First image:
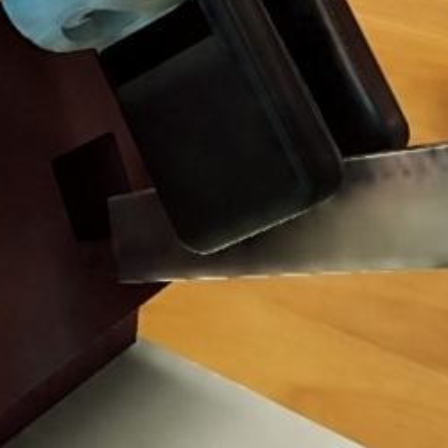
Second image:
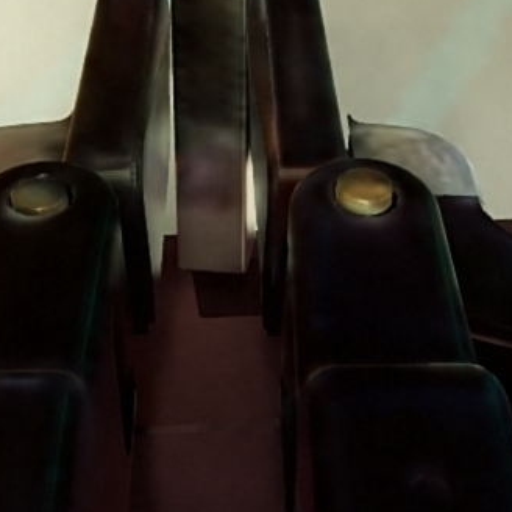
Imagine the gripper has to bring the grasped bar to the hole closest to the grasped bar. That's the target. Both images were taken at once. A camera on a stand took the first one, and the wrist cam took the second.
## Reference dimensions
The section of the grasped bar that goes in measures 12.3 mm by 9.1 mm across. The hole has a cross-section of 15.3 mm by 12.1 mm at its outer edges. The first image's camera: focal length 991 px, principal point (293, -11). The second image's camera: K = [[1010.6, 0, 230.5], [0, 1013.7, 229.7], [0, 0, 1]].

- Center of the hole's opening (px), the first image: (100, 198)
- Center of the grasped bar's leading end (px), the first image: (133, 234)
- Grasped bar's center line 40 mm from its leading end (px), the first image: (390, 209)
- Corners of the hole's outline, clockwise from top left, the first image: (49, 160), (112, 128), (146, 233), (86, 273)
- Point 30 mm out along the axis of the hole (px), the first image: (281, 174)
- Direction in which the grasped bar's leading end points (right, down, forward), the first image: [-0.81, 0.21, 0.55]
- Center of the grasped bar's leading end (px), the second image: (217, 254)
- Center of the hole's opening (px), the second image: (241, 285)
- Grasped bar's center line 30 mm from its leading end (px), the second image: (217, 34)
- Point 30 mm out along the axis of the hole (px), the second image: (242, 60)
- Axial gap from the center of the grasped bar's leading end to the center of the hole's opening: 1.4 mm
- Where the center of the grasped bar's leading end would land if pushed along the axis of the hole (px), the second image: (217, 263)
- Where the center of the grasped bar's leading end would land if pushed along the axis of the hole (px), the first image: (126, 235)
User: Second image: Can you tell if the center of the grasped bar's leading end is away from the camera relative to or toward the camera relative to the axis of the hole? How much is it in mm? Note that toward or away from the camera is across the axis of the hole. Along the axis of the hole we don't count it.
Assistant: Away, 6.0 mm
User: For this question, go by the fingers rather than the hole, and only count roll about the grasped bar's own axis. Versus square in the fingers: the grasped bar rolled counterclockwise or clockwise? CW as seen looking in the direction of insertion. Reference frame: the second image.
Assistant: Clockwise
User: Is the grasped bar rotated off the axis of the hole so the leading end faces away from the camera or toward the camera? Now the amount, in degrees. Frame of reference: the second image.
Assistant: 0 degrees
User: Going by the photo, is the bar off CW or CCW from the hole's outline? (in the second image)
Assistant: It's off 14° CW.
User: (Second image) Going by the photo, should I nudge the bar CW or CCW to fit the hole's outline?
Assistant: Nudge it 14° CCW.
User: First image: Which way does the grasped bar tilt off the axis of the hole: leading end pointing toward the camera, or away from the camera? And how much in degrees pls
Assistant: 0 degrees
